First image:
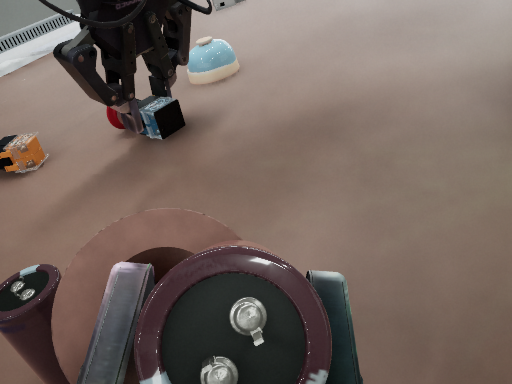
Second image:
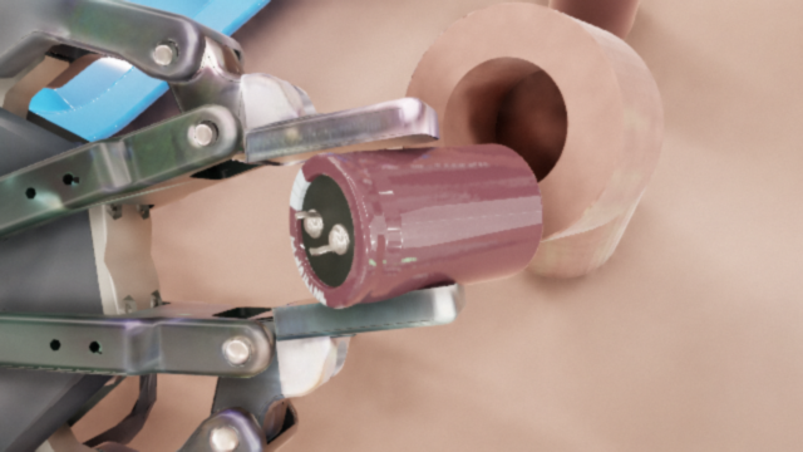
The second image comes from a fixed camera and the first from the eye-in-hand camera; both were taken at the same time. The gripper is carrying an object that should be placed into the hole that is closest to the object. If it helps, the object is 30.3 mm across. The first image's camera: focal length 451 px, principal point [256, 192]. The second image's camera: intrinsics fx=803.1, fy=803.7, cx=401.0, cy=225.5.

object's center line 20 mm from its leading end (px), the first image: [235, 315]
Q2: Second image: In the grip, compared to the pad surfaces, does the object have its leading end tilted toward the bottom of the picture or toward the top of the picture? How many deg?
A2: 0 degrees
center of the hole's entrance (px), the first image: [162, 303]
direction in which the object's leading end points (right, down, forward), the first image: [-0.03, 0.08, 1.00]
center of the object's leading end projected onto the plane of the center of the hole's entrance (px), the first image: [235, 308]
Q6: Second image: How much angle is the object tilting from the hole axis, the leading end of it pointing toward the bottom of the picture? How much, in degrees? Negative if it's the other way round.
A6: -2
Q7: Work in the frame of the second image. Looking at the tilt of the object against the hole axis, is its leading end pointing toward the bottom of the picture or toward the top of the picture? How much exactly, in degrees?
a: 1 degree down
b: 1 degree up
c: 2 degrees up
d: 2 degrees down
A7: c
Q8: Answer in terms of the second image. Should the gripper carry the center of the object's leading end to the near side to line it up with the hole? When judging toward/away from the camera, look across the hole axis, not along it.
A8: no
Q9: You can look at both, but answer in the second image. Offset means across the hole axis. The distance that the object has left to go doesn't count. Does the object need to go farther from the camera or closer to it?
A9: Farther from the camera, by 2 mm.
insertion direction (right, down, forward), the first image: [-0.07, 0.46, 0.88]
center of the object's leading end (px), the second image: [498, 210]
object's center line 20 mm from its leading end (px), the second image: [427, 219]
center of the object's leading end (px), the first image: [236, 300]
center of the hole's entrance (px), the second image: [502, 126]
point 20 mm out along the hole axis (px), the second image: [462, 123]
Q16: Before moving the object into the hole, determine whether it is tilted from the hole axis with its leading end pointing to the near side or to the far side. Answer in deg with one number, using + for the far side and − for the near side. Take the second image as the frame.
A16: -23
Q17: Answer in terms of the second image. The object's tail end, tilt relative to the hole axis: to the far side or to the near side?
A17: far side
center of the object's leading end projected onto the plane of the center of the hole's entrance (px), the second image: [513, 208]
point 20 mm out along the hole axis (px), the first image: [152, 282]
